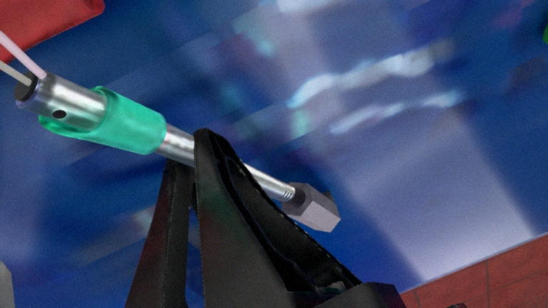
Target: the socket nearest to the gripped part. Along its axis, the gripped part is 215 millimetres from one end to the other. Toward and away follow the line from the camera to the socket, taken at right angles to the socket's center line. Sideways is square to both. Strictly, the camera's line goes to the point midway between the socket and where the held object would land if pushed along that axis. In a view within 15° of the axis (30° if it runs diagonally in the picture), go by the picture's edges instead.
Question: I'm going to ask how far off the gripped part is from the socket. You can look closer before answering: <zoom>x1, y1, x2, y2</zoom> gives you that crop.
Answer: <zoom>230, 130, 330, 230</zoom>
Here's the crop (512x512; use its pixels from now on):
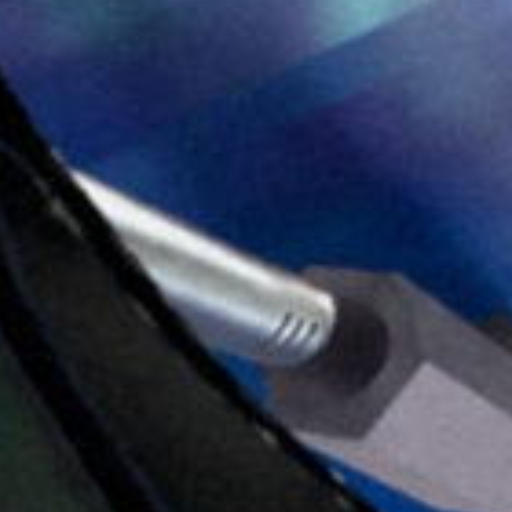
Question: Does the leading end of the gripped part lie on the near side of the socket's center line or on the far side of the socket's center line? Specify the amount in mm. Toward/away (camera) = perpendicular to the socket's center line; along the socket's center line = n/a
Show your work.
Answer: Leading end at (294, 324), socket at (335, 350)
Gap along the axis ≈ 7.1 mm
Pushed straight in, it lands at (324, 342)
Its miss has a component of 14.1 px to the far side
Scale that way ≈ 8.44 px/mm
Offset = 14.1 / 8.44 = 1.7 mm
So: 1.7 mm to the far side
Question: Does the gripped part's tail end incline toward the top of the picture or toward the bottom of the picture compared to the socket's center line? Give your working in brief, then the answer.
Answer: Leading end at (294, 324)
20 mm back along its center line: (196, 284)
If it were straight, that would be at (200, 267)
The difference has a component of 16.1 px toward the bottom of the picture
At about 10.78 px/mm, that's 16.1 / 10.78 = 1.5 mm
Its tail end leans asin(1.5 / 20) = 4° that way, so its leading end points toward the top of the picture
So: Down
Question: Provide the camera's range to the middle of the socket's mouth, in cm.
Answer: 20.4 cm
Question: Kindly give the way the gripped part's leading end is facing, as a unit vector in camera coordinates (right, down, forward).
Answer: [0.48, 0.27, 0.83]
